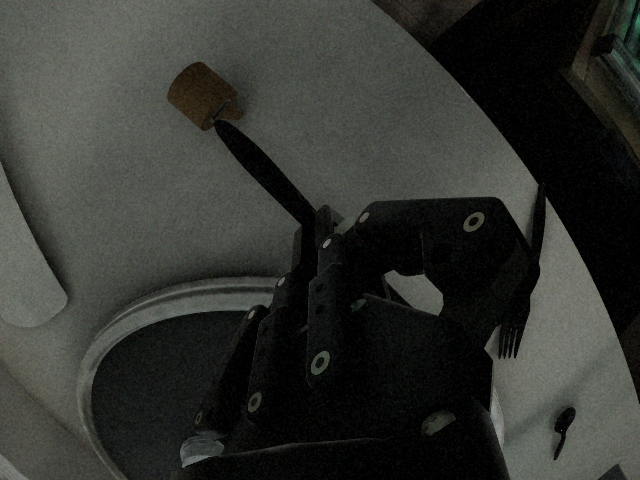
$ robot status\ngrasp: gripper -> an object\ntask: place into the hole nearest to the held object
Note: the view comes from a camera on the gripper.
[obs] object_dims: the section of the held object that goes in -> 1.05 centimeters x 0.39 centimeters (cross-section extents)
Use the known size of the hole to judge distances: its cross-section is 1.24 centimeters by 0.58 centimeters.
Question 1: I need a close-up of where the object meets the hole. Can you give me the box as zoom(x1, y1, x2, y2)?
zoom(160, 80, 260, 180)
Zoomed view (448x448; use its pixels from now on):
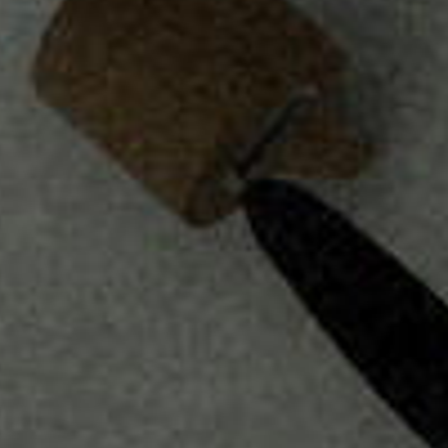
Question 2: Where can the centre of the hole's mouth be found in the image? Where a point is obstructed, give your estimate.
(268, 138)
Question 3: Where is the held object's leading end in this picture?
(249, 185)
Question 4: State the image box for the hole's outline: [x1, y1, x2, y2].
[231, 96, 309, 180]
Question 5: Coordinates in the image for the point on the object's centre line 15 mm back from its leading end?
(338, 275)
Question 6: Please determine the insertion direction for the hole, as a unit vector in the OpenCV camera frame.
[-0.74, -0.65, -0.17]
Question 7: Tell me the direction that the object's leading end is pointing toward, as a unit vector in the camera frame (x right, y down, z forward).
[-0.69, -0.70, -0.19]
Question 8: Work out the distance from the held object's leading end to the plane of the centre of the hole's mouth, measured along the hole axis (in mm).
3.5
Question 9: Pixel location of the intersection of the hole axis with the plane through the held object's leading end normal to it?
(289, 156)
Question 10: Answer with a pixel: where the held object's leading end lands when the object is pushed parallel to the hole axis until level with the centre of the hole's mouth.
(227, 167)
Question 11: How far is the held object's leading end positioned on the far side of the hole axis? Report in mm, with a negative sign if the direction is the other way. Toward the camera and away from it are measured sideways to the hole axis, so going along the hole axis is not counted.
-4.3
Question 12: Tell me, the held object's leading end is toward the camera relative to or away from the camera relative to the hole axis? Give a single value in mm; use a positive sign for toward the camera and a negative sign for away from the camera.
+4.3
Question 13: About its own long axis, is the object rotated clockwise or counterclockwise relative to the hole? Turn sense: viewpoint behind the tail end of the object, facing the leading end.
Counterclockwise
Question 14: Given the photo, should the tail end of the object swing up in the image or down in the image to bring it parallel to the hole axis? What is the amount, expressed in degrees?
4° up
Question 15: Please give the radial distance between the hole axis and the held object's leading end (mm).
7.0
